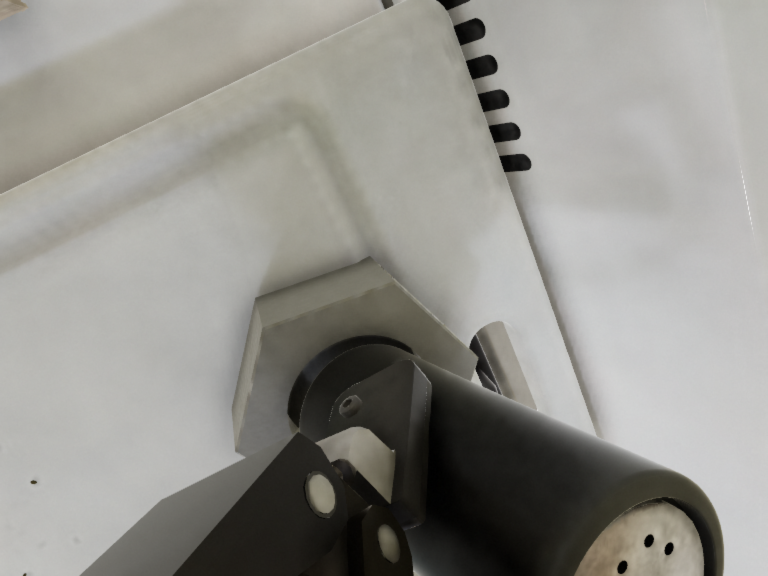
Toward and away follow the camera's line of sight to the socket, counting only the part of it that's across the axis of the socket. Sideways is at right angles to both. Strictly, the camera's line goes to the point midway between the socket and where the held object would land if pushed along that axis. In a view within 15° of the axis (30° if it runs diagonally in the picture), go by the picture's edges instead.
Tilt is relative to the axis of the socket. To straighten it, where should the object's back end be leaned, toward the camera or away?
It should be leaned away from the camera.
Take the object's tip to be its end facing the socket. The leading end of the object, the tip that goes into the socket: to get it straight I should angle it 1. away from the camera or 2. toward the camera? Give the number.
2
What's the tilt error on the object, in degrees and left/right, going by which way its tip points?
13° left
